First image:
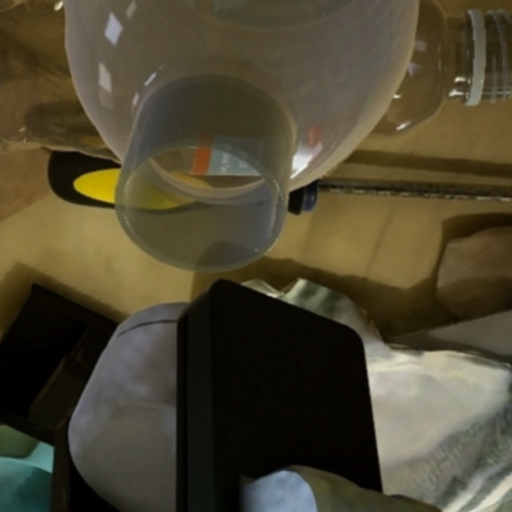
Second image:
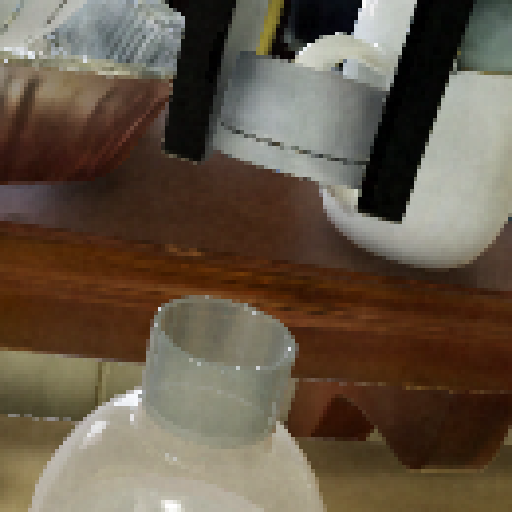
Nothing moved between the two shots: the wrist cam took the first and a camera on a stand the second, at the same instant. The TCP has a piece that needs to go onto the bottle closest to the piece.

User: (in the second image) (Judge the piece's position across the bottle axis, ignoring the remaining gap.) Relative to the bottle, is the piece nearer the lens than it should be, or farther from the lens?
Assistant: Nearer

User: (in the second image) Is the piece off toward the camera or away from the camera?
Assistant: toward the camera

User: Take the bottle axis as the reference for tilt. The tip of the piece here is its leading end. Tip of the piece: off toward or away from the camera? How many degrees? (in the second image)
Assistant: Toward, 10°

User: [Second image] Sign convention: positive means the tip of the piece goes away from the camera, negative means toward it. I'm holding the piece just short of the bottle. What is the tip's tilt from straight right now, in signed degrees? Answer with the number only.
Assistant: -10
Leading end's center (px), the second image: [292, 165]
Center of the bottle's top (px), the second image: [226, 331]
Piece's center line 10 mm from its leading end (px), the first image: [181, 440]
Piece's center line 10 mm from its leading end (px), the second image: [309, 103]
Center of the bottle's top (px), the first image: [198, 210]
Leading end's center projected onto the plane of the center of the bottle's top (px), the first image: [235, 207]
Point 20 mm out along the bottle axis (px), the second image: [252, 228]
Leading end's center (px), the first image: [205, 381]
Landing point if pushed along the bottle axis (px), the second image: [243, 348]

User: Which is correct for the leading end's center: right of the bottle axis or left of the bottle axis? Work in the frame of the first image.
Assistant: Right

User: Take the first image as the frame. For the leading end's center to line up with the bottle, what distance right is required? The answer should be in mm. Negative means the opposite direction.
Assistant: -5.3
